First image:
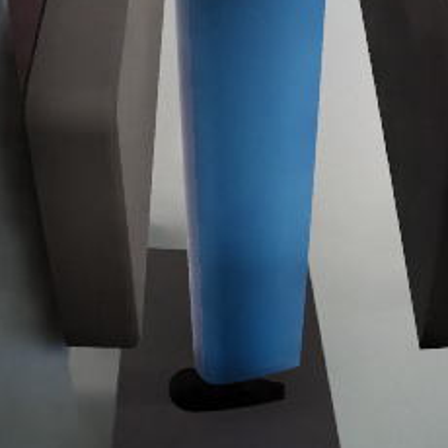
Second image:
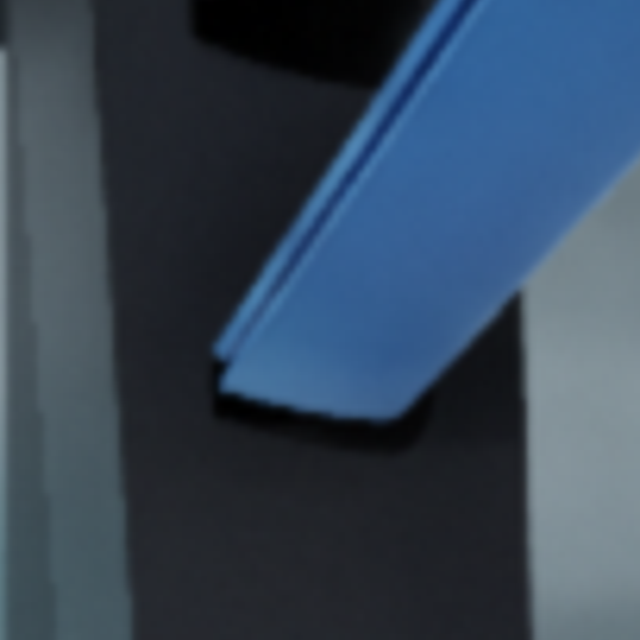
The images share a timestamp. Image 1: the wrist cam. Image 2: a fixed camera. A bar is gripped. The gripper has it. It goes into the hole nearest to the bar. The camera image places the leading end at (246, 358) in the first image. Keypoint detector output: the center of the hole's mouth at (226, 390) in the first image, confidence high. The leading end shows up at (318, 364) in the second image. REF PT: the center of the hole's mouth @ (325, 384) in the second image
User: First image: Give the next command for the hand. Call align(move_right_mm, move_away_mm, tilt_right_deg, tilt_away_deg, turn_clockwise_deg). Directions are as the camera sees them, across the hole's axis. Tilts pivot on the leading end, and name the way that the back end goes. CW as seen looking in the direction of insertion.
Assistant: align(-2.2, 1.5, 2, 22, 0)
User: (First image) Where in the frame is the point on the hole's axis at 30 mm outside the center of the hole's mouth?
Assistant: (240, 198)
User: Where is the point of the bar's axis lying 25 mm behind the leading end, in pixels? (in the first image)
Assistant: (247, 246)
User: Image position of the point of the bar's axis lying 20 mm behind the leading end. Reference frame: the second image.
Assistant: (417, 237)
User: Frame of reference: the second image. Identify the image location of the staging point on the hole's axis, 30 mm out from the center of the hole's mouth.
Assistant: (461, 412)
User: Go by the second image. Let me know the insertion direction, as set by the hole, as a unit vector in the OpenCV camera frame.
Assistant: [-0.31, -0.19, 0.93]
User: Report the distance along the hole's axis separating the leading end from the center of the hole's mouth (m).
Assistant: 0.0069
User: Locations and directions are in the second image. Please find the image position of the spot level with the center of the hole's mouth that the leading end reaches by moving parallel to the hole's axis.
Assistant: (293, 359)
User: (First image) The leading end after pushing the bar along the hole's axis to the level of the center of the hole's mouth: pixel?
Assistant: (243, 398)
